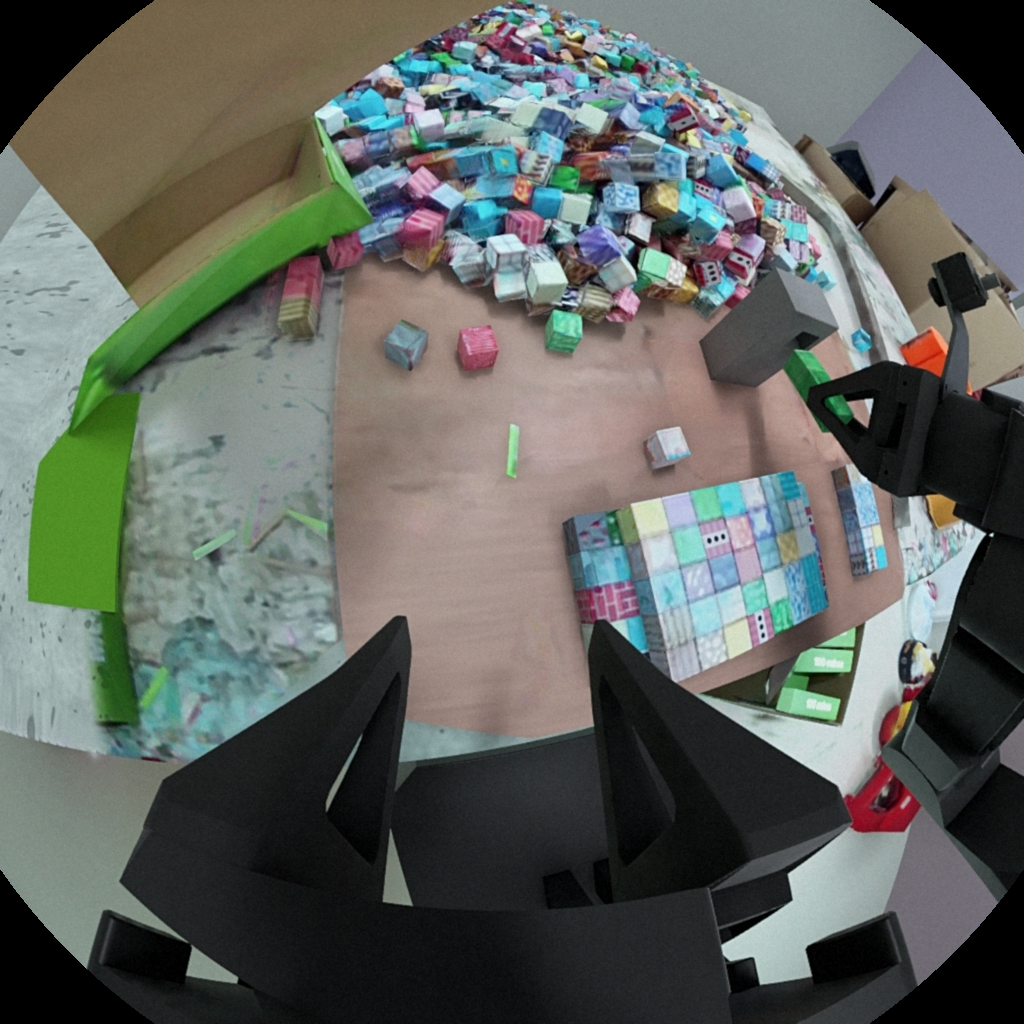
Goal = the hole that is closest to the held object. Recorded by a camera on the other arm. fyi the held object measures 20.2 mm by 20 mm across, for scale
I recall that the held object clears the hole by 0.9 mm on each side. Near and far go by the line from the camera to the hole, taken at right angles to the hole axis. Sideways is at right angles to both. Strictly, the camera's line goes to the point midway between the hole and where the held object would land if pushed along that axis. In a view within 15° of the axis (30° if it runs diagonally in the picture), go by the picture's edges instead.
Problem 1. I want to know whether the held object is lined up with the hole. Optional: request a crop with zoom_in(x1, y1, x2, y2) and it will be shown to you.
zoom_in(730, 310, 880, 460)
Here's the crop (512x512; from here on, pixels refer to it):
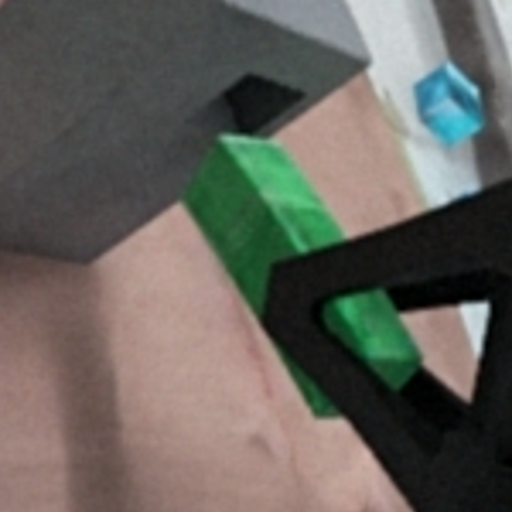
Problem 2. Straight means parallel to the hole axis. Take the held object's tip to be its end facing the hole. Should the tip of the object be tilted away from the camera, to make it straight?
No
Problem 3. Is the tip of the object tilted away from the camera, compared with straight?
Yes
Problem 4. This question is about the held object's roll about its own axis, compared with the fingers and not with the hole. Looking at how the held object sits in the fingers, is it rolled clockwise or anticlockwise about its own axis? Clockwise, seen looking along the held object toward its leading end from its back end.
anticlockwise
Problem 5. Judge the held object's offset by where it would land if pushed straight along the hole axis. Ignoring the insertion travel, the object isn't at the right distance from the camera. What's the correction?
Bring it closer to the camera.
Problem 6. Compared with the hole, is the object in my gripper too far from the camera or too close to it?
It's too far from the camera.
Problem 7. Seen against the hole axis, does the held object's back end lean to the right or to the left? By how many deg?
right, 14°
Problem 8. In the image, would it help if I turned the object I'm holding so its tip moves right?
Yes
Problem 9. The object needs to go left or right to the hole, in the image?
Right
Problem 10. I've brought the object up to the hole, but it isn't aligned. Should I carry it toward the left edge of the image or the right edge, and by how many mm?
The right edge, 9 mm
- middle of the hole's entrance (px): (246, 108)
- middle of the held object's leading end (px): (229, 169)
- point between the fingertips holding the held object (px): (298, 301)
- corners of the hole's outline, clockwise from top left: (182, 122), (248, 71), (309, 94), (243, 141)
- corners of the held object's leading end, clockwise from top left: (219, 133), (280, 141), (237, 204), (176, 199)
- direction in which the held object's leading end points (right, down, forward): [-0.16, -0.87, 0.46]
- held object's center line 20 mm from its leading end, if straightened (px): (257, 251)
